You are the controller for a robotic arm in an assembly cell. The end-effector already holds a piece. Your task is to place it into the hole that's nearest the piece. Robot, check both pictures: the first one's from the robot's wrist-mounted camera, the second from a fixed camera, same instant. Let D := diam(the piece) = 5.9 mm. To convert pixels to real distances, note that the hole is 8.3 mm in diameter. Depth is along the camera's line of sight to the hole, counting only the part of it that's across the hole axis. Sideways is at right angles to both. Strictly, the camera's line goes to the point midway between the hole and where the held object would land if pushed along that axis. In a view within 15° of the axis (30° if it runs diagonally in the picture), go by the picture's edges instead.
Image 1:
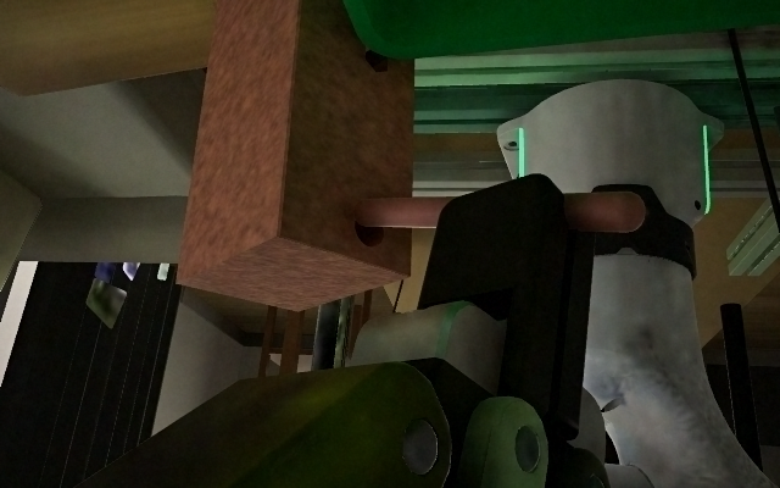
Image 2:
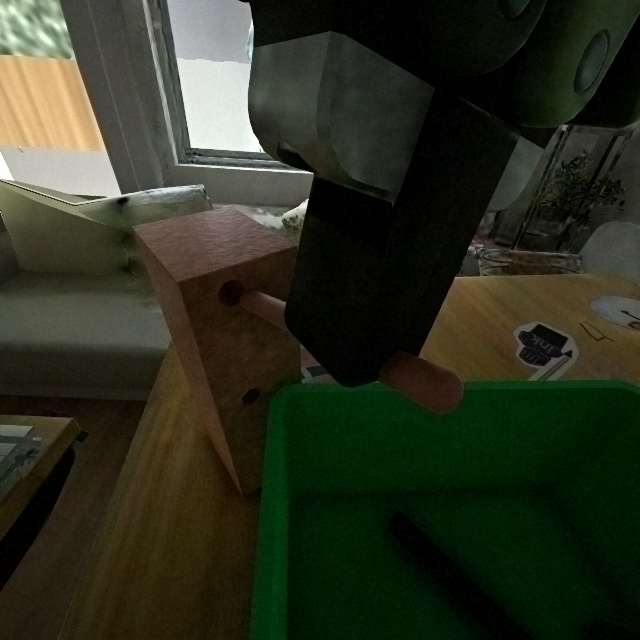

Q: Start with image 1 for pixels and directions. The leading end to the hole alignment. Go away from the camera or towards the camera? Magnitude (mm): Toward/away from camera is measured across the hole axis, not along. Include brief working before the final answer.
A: Image 1: leading end at (360, 212), hole at (369, 229)
Image 2: leading end at (247, 297), hole at (232, 293)
Let g be the gap along the axis, d the offset away from image 1's camera, and s the offset downward in image 1
s ≈ -4.1 mm
In image 1 it looks -0.4 mm out along the axis: 0.69 g + 0.72 d + 0.01 s = -0.4
In image 2 it looks -2.1 mm across the axis (down is positive): 1.0 d + 0.07 s = -2.1
Solving: g = 1.4 mm, d = -1.8 mm
=> 1.8 mm away
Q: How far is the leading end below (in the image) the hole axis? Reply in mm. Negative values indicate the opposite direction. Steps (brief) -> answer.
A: Leading end at (360, 212), hole at (369, 229)
Gap along the axis ≈ 1.3 mm
Pushed straight in, it lands at (356, 214)
Its miss has a component of 18.5 px up in the image
Scale that way ≈ 4.53 px/mm
Offset = 18.5 / 4.53 = 4.1 mm
=> -4.1
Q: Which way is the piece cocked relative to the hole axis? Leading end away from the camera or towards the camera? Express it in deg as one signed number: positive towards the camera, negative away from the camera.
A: -8
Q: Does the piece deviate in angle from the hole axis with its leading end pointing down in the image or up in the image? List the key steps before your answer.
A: Leading end at (360, 212)
50 mm back along its center line: (549, 212)
If it were straight, that would be at (551, 128)
The difference has a component of 75.3 px down in the image
At about 6.11 px/mm, that's 75.3 / 6.11 = 12.3 mm
Its back end leans asin(12.3 / 50) = 14° that way, so its leading end points up in the image
=> Up
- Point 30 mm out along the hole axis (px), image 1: (470, 187)
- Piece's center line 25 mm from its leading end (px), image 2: (292, 319)
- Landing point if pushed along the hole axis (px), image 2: (245, 295)
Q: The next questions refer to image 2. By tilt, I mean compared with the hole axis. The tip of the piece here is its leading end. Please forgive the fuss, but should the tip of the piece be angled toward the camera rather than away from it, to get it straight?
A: Yes
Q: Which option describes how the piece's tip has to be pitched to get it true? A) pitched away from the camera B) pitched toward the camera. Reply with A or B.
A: B
